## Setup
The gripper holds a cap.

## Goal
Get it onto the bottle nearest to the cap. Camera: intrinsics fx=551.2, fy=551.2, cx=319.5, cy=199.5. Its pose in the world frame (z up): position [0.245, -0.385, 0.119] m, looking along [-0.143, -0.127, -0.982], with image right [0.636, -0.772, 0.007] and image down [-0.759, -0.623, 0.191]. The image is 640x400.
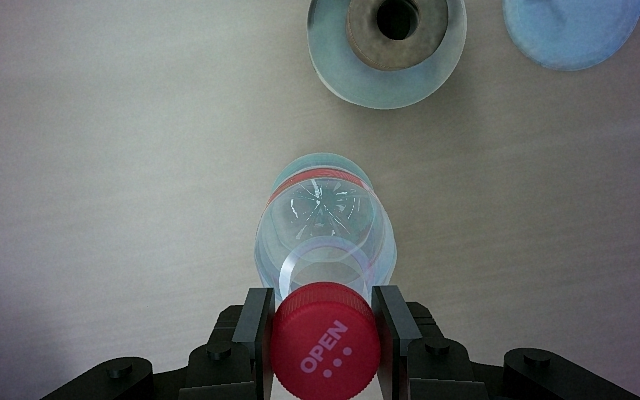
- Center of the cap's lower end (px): (324, 331)
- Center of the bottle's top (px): (326, 283)
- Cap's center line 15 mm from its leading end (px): (325, 355)
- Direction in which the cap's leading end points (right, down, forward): [-0.02, -0.18, 0.98]
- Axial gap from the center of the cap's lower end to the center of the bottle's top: 32.4 mm
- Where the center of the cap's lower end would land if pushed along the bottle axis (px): (322, 290)
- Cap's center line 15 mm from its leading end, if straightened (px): (325, 356)
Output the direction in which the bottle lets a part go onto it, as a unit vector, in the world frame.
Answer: [0.00, 0.00, -1.00]
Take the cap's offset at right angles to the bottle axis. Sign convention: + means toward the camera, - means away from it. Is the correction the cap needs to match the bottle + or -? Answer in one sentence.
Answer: The correction is +.
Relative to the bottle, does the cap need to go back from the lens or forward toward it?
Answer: Forward toward the lens, 2.4 mm.
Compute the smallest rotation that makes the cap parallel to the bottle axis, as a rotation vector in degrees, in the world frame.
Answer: [0, -1, 0]
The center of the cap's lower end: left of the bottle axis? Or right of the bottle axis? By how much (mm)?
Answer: Left, 1.5 mm
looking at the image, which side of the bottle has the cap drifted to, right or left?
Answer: left
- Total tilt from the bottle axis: 0.8°
